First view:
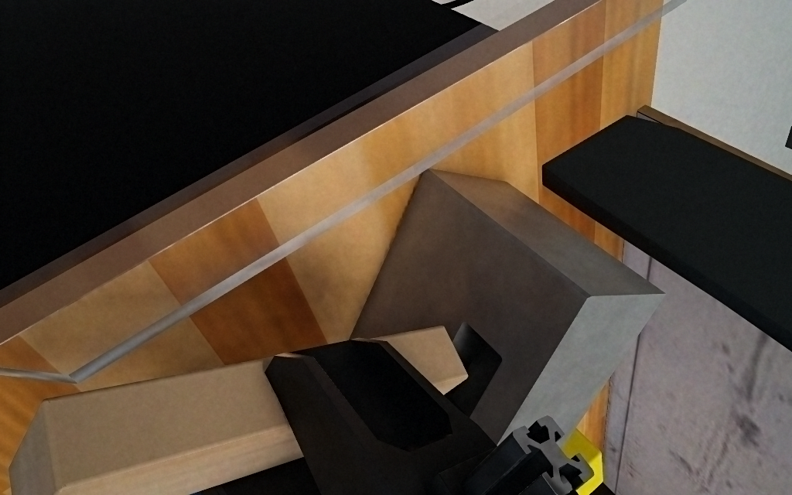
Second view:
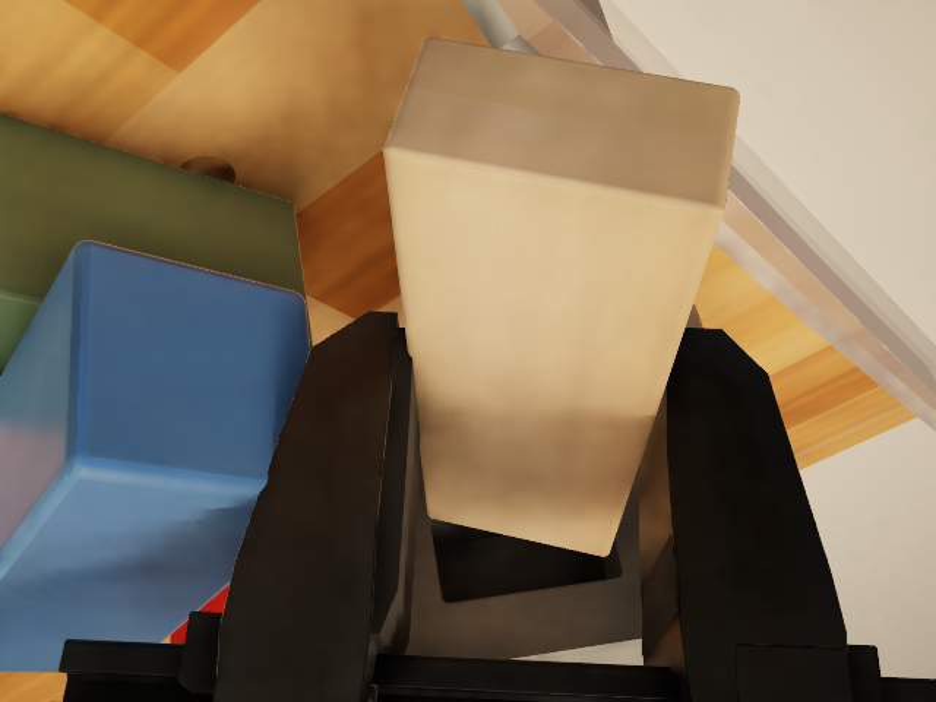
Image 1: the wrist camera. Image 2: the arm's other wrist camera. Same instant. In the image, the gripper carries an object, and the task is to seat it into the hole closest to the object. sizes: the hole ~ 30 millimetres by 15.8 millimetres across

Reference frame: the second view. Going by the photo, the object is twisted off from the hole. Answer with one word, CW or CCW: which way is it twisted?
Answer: CW
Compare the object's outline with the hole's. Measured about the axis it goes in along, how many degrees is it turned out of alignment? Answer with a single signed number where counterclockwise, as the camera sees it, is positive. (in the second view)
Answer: -23 degrees
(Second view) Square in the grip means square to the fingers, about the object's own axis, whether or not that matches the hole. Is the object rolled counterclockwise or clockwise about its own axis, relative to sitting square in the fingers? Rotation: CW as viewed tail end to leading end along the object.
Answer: Clockwise
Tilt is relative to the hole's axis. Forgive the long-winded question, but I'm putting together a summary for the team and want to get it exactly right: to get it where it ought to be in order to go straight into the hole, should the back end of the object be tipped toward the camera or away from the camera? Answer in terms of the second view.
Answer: Away
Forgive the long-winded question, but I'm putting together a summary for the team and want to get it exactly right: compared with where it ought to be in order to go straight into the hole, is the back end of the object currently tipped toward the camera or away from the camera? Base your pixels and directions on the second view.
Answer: Toward
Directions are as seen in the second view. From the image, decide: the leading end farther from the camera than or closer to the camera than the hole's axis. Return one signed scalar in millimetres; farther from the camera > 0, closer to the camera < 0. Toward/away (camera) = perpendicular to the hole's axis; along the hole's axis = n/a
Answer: 3.9
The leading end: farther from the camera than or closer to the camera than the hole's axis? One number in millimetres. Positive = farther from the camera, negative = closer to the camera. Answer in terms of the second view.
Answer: 3.9
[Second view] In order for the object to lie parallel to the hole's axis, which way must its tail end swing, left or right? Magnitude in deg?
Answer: Right, 1 degree
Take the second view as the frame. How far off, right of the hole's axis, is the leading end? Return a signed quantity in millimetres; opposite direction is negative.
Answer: -1.1
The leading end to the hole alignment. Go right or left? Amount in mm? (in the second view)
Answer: Right, 1.1 mm
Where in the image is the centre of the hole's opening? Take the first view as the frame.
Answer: [458, 383]
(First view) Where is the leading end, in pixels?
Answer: [423, 376]
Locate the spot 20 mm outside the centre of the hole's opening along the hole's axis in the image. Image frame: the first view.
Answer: [403, 392]
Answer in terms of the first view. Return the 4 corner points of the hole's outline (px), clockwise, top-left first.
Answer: [463, 319], [503, 358], [453, 445], [419, 404]
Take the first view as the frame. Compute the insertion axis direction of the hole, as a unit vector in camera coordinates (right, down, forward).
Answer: [0.74, 0.04, 0.67]
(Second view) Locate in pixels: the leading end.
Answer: [525, 497]
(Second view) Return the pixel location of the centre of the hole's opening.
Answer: [525, 545]
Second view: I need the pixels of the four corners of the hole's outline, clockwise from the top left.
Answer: [428, 514], [602, 490], [624, 577], [442, 604]
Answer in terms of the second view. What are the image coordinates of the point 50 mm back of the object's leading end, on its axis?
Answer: [544, 330]
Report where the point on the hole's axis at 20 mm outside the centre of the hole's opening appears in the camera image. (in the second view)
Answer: [533, 493]
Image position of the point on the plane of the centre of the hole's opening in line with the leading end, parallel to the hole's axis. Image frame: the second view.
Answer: [521, 523]
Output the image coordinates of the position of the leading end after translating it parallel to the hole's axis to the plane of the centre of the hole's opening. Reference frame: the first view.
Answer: [449, 372]
